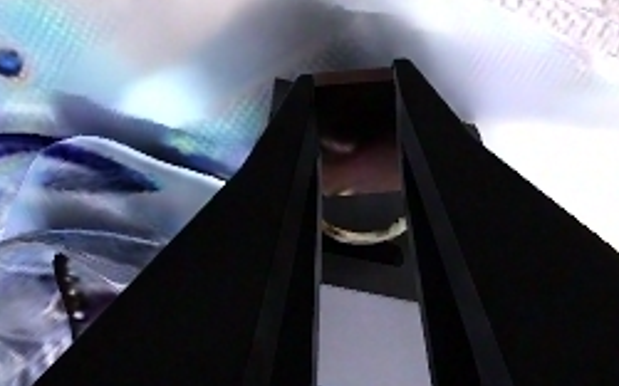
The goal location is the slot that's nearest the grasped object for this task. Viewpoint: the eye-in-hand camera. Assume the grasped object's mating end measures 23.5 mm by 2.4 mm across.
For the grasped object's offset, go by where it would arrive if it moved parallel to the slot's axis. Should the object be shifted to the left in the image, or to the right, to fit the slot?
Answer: It should be shifted to the left.
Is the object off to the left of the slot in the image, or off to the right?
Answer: It's off to the right.
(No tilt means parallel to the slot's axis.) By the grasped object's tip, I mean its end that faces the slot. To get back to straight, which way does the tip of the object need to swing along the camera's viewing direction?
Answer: Toward the camera
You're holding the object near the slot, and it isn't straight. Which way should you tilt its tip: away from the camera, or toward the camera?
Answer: toward
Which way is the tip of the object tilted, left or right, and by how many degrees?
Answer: Right, 16.7 degrees
